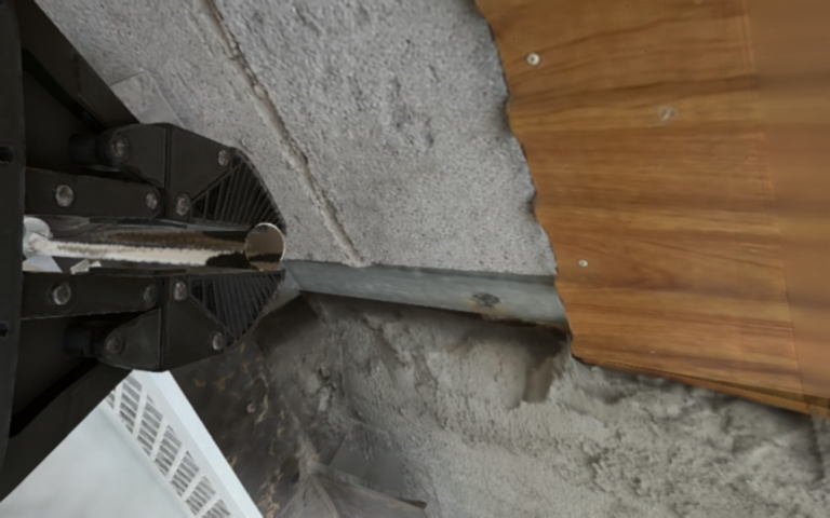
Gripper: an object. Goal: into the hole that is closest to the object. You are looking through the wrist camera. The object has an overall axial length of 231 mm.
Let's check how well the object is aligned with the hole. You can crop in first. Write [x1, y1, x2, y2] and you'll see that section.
[0, 170, 120, 290]
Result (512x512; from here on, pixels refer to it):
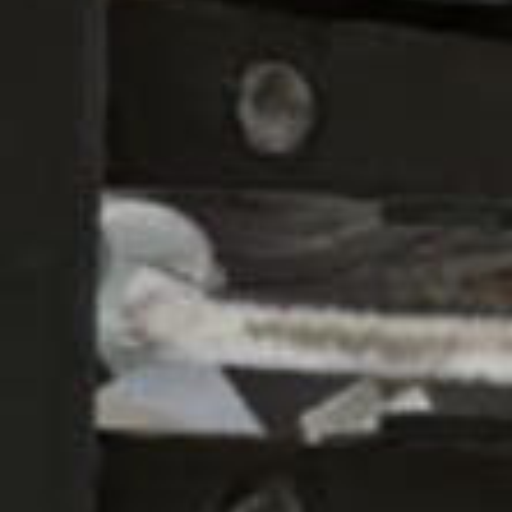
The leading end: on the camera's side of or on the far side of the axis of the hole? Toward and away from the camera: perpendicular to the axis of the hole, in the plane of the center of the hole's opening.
Far side
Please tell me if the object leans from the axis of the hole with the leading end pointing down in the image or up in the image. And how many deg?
Down, 3 degrees
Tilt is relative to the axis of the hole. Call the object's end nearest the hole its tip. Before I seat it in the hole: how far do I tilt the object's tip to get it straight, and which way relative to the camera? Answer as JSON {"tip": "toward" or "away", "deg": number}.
{"tip": "toward", "deg": 9}
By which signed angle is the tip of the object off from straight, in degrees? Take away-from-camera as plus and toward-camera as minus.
+9°
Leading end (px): (188,306)
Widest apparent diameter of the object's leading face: 129 px
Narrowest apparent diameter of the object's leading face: 109 px
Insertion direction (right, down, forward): [-0.84, -0.11, 0.52]
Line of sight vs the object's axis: 15 degrees
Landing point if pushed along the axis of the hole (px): (178,304)
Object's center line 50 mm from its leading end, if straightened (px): (370,342)
